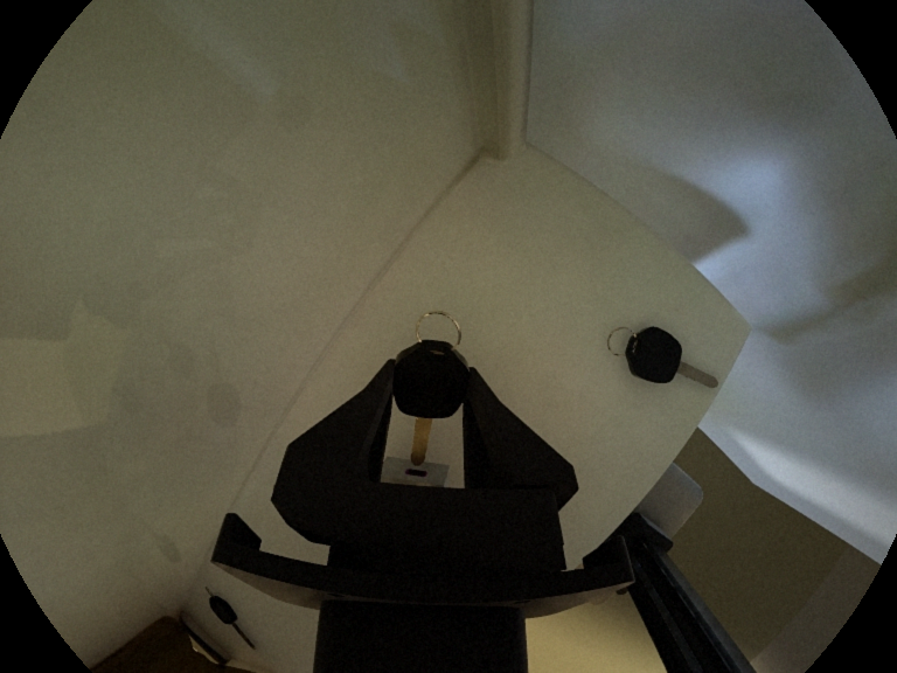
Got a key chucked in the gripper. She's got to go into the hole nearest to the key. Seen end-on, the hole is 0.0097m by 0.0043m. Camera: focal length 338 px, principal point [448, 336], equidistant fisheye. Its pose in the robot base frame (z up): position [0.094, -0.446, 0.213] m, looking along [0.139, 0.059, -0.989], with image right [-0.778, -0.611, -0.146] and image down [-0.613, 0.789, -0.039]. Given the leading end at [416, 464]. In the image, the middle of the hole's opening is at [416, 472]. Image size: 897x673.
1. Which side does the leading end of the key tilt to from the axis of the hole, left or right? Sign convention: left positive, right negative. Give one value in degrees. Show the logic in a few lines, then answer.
Leading end at [416, 464]
50 mm back along its center line: [428, 394]
If it were straight, that would be at [415, 383]
The difference has a component of 12.5 px right
At about 2.12 px/mm, that's 12.5 / 2.12 = 5.9 mm
Its back end leans asin(5.9 / 50) = 7° that way, so its leading end points left
Answer: 7

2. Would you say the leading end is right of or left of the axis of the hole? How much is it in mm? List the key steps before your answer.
Leading end at [416, 464], hole at [416, 472]
Gap along the axis ≈ 3.9 mm
Pushed straight in, it lands at [416, 470]
Its miss has a component of 0.9 px right
Scale that way ≈ 1.81 px/mm
Offset = 0.9 / 1.81 = 0.5 mm
Answer: right, 0.5 mm

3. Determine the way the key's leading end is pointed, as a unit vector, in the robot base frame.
[-0.35, 0.82, -0.46]

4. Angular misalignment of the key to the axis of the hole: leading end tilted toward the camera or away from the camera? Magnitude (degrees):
away, 12°

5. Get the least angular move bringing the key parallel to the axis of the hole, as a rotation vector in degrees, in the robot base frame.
[6, 8, 9]

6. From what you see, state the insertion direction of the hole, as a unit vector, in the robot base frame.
[-0.53, 0.79, -0.31]

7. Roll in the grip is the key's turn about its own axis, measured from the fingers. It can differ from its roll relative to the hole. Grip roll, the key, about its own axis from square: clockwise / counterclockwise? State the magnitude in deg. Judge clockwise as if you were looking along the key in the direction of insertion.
Unclear from this view: somewhere between 25° clockwise and 5° counterclockwise. I'd look again from closer, or from another side.

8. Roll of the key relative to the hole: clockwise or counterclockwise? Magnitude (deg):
Can't tell exactly from this view: somewhere between 9° clockwise and 21° counterclockwise. A closer look or another angle would help.

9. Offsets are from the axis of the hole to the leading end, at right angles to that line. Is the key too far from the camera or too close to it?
Too far from the camera, by 2.3 mm.

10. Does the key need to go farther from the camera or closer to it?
Closer to the camera, by 2.3 mm.
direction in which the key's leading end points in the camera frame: [-0.16, 0.87, 0.46]
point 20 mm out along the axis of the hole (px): [415, 443]
